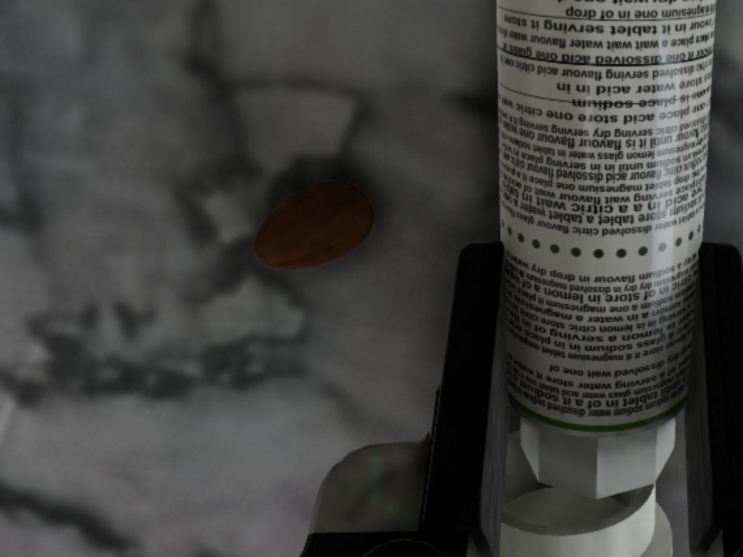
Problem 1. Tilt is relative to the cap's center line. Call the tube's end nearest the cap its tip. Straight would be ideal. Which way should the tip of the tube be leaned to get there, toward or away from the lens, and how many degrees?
Toward the lens, 3°
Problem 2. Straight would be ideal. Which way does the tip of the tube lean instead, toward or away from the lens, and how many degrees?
Away from the lens, 3°
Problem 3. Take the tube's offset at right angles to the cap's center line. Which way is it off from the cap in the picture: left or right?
Right
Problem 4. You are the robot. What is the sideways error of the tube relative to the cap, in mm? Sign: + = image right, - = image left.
+5.1 mm
